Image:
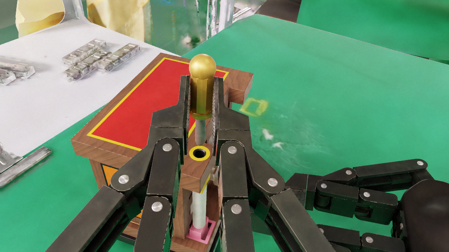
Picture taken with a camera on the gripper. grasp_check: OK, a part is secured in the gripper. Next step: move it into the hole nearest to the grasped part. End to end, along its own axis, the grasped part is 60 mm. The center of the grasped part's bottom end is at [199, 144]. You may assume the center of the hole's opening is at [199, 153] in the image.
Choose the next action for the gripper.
Tilt the part's tail end 2 degrees toward the viewer, pivoting on its lower end. Move the part 2.6 mm toward the viewer. Then push it straight in.
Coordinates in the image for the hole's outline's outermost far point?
[199, 148]
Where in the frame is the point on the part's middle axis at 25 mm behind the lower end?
[201, 111]
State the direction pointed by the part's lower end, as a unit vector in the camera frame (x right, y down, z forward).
[-0.08, 0.77, 0.63]
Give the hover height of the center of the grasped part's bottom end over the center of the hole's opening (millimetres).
5.5 mm
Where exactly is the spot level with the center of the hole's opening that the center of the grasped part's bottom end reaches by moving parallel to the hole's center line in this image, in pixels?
[199, 150]
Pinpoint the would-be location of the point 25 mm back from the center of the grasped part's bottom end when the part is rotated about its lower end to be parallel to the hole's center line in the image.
[200, 112]
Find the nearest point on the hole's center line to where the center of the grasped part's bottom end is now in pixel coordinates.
[199, 146]
